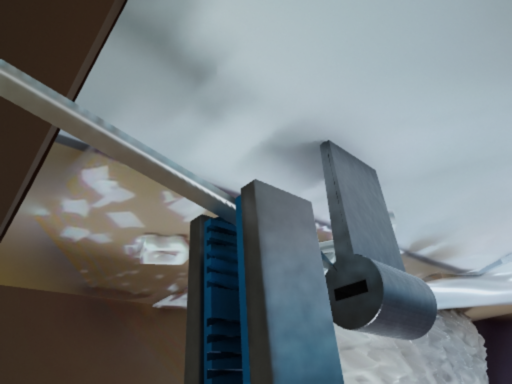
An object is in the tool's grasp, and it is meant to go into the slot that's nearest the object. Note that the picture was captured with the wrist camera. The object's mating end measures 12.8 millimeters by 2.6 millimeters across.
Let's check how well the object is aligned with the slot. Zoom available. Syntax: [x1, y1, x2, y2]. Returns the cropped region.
[310, 230, 450, 370]
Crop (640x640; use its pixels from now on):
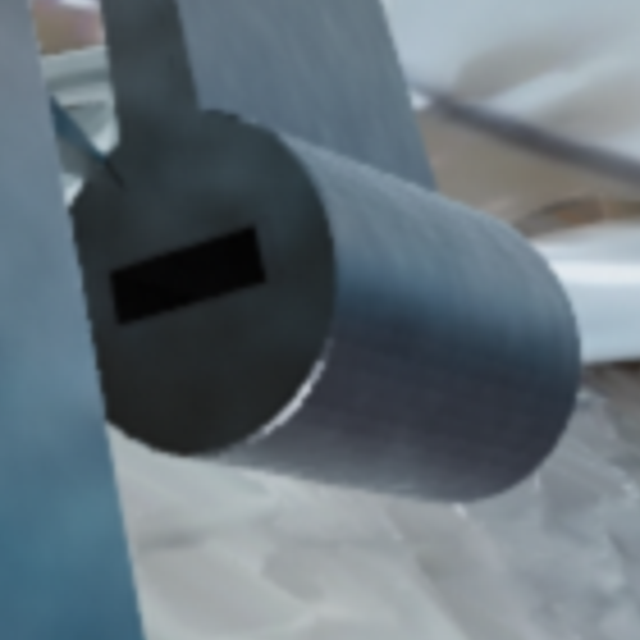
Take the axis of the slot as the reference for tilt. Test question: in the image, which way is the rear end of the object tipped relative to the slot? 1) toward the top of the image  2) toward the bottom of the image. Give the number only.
1
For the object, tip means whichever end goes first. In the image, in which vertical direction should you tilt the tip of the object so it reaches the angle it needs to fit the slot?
Up
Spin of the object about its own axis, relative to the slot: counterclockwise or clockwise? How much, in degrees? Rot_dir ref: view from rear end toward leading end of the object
clockwise, 18.9 degrees
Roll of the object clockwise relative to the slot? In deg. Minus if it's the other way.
+18.9
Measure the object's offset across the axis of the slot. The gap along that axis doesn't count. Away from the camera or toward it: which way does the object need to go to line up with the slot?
away
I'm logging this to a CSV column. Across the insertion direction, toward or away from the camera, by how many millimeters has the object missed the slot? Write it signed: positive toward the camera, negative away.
6.0
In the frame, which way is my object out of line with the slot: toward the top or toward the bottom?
top
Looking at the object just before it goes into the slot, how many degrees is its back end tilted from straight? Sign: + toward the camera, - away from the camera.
-6.9°
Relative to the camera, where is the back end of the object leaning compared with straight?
Away from the camera
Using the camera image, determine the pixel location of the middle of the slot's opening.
(184, 276)
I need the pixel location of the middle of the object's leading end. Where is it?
(127, 193)
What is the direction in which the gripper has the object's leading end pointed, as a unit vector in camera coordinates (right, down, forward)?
[0.75, 0.47, 0.47]
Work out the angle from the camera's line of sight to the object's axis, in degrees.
45.5 degrees
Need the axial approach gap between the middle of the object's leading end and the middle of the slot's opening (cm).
1.79 cm
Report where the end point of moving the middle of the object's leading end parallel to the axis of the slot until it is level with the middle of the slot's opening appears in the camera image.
(259, 236)
